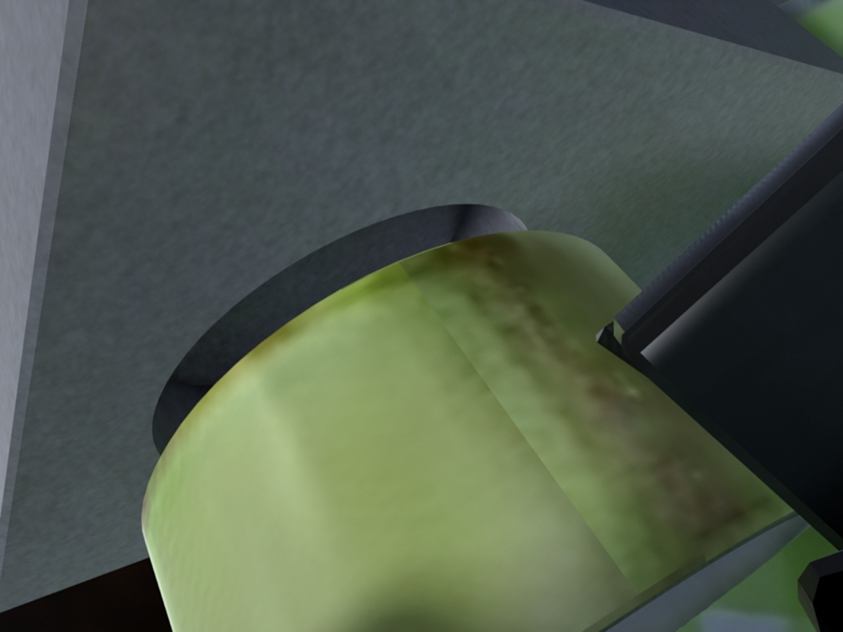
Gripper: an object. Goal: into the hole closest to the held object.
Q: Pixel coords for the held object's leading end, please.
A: x=409, y=431

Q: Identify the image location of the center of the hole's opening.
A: x=361, y=357

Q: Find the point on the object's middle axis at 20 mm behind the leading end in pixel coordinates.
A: x=473, y=537

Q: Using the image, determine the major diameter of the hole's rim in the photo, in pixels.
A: 431 px

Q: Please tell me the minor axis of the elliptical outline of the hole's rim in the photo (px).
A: 181 px

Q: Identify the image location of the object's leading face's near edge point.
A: x=326, y=294

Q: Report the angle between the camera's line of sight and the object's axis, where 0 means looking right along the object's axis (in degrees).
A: 65°

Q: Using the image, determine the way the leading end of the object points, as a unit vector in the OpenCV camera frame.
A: [-0.48, -0.69, 0.54]

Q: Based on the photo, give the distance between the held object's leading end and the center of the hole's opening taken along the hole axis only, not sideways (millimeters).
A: 26.1 mm

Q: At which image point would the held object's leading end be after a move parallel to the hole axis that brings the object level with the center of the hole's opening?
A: x=335, y=310

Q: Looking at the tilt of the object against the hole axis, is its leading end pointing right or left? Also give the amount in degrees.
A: 0°

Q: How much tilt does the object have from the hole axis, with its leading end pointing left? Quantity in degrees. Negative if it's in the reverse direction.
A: 0

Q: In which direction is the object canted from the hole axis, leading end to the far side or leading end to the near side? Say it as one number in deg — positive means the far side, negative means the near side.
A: 8

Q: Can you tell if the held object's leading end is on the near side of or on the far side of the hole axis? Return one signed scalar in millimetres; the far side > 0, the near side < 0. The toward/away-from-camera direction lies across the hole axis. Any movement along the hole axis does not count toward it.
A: -23.2

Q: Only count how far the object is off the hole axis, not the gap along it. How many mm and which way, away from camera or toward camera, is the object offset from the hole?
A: 23.2 mm toward the camera.
